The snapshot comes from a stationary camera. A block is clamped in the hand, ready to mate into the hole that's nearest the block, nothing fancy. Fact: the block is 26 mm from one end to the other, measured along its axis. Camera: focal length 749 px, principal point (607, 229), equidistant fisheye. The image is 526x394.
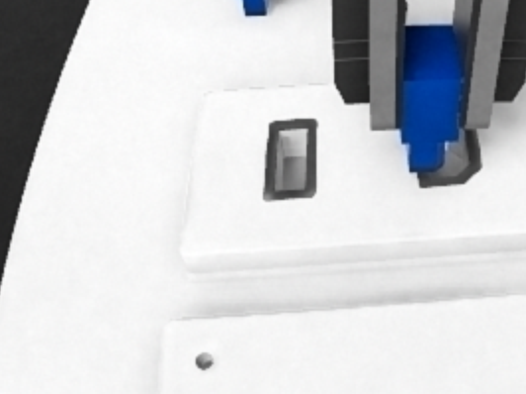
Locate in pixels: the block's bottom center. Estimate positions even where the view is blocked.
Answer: (423, 148)
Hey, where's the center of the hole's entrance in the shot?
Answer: (446, 147)
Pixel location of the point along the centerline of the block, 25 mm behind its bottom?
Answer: (428, 55)
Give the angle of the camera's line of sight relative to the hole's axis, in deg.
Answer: 42°
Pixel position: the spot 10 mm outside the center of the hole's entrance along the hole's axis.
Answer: (448, 117)
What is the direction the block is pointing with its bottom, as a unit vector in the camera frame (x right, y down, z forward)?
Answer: [-0.20, 0.69, 0.70]
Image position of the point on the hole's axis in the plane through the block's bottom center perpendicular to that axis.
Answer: (447, 132)
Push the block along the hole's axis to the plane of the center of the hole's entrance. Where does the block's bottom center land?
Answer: (423, 162)
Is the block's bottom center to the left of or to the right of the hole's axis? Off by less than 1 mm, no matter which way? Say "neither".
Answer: left
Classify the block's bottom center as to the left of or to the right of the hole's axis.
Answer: left
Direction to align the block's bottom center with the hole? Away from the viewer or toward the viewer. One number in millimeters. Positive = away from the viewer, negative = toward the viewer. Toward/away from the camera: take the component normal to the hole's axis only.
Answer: 5.0
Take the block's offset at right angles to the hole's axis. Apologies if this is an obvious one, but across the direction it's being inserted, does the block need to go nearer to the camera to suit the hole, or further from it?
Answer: further
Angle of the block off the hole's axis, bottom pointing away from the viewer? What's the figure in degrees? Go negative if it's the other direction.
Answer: -8
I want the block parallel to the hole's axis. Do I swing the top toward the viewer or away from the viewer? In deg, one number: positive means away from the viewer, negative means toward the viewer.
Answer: -8
